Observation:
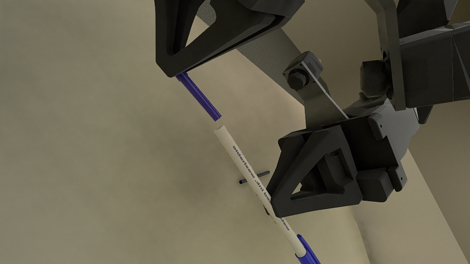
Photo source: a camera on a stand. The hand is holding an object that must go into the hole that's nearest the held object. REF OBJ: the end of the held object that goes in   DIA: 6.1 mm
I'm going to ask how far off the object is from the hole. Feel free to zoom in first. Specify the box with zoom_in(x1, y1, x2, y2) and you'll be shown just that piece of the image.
zoom_in(150, 70, 250, 170)
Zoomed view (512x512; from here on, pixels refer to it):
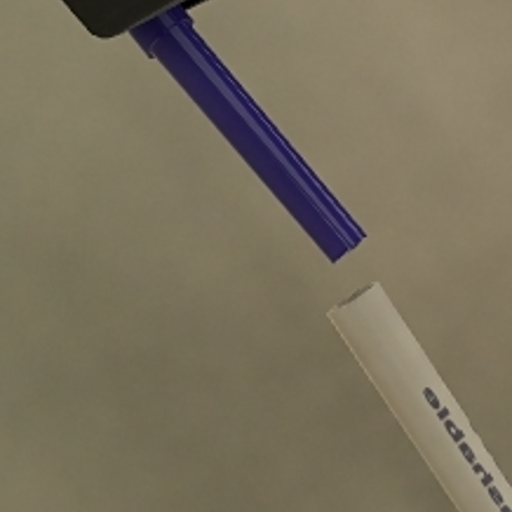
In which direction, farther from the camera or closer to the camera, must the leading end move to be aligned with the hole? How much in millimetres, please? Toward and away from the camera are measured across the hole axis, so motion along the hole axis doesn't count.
Hard to tell from this view: probably between 3.0 mm closer and 12.0 mm farther. A closer look or another angle would help.
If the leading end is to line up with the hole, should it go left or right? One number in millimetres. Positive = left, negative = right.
3.3
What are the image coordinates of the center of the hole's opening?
(352, 297)
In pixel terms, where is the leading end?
(350, 250)
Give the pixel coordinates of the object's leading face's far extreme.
(351, 251)
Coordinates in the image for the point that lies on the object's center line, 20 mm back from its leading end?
(252, 134)
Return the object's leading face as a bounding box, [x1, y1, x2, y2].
[333, 235, 367, 264]
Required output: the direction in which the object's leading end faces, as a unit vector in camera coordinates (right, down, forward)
[0.65, 0.76, 0.05]
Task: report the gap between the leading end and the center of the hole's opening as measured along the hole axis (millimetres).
5.7
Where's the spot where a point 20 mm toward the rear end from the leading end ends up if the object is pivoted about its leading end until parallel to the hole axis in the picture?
(266, 121)
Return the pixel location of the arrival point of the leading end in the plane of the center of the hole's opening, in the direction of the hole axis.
(373, 285)
